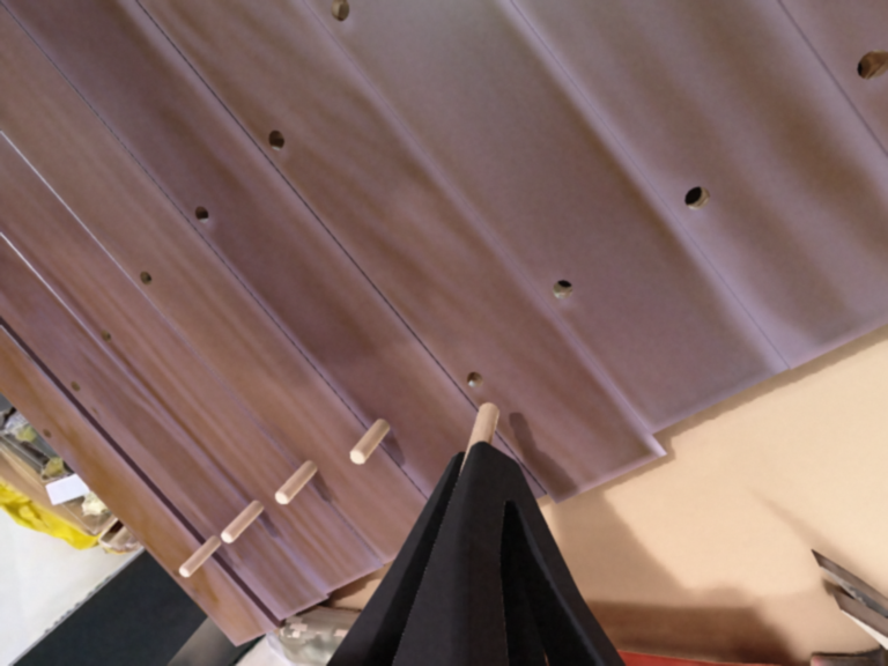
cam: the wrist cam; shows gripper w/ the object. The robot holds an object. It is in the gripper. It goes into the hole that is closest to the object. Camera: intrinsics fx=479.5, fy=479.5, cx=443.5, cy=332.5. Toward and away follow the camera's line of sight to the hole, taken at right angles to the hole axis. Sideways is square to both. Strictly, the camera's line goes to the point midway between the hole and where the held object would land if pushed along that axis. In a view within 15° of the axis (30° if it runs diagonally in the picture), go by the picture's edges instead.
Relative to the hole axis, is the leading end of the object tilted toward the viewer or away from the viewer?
toward
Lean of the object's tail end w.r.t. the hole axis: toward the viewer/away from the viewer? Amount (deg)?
away, 7 degrees
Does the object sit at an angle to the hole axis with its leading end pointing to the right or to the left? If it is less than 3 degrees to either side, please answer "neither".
left
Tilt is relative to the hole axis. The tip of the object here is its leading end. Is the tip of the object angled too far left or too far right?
Too far left
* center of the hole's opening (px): [474, 379]
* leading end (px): [489, 409]
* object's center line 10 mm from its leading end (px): [483, 432]
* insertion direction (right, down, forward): [0.31, -0.35, 0.88]
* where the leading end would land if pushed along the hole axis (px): [501, 384]
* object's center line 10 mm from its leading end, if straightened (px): [481, 427]
